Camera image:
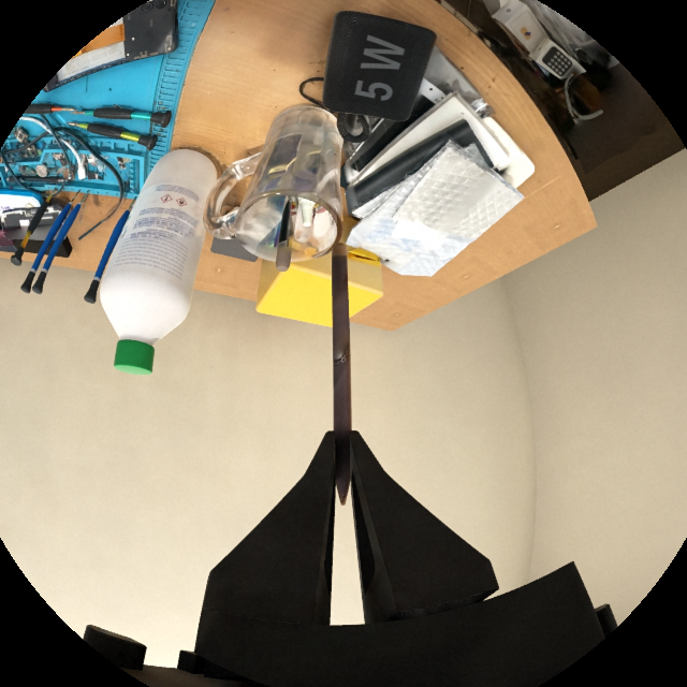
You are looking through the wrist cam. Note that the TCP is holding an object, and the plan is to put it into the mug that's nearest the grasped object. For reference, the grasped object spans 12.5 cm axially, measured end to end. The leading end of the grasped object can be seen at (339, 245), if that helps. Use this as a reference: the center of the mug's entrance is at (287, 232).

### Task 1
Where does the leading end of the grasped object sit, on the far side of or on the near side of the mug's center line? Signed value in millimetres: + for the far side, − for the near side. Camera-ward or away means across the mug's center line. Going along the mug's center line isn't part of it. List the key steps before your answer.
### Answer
Leading end at (339, 245), mug at (287, 232)
Gap along the axis ≈ 29.3 mm
Pushed straight in, it lands at (338, 208)
Its miss has a component of 25.9 px to the near side
Scale that way ≈ 1.1 px/mm
Offset = 25.9 / 1.1 = 23.5 mm
=> -23.5

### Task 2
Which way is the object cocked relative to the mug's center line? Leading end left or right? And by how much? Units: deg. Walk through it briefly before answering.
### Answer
Leading end at (339, 245)
50 mm back along its center line: (340, 334)
If it were straight, that would be at (341, 333)
The difference has a component of 0.7 px left
At about 2.22 px/mm, that's 0.7 / 2.22 = 0.3 mm
Its back end leans asin(0.3 / 50) = 0° that way
=> 0°
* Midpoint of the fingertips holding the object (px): (342, 441)
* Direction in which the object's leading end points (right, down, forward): [-0.02, -0.95, 0.31]
